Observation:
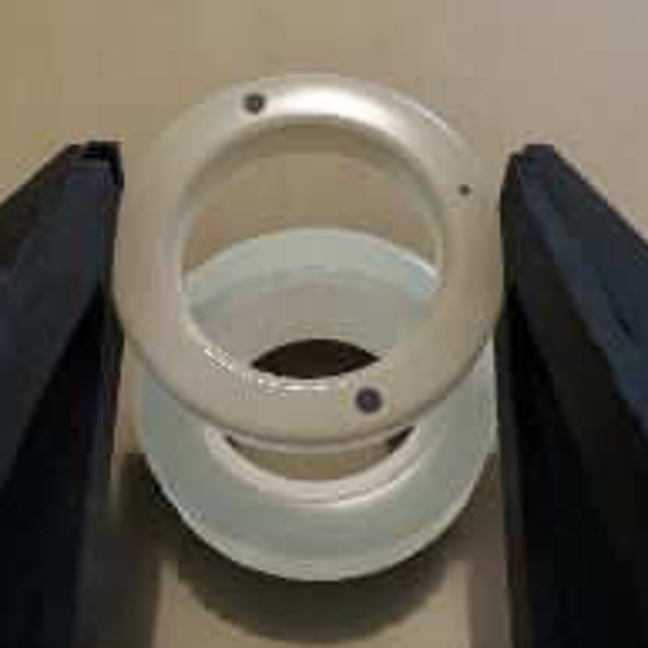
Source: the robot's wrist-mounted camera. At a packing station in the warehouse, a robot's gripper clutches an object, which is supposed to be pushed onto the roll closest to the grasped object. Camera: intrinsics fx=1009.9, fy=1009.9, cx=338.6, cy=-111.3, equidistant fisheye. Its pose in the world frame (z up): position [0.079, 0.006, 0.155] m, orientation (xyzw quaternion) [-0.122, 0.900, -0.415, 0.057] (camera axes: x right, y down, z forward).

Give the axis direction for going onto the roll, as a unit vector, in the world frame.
[0.00, 0.00, -1.00]
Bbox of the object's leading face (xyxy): [121, 105, 496, 455]
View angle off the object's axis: 18.0°
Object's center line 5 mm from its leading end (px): [308, 255]
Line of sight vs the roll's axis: 21.8°
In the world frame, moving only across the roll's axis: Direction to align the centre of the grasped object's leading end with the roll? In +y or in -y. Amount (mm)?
3.7 mm +y
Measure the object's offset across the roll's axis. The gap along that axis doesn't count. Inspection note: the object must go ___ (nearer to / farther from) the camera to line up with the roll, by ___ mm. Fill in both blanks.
Nearer to, 3.9 mm
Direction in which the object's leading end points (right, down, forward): [-0.01, 0.64, 0.77]
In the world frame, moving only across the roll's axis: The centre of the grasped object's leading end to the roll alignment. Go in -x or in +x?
-x
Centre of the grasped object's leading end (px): [309, 270]
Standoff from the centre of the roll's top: 20.7 mm
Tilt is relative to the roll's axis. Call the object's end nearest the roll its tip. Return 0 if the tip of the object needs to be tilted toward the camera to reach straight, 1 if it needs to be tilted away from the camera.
0
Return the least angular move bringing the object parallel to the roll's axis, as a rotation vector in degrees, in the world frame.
[9, 3, 0]
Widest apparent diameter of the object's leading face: 376 px
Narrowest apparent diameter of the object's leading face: 348 px
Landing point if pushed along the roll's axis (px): [313, 349]
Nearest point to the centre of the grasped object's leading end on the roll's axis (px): [311, 304]
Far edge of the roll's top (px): [307, 224]
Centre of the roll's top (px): [315, 378]
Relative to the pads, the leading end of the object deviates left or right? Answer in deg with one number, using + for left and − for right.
0.0
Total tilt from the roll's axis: 10.0°
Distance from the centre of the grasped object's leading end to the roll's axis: 3.9 mm
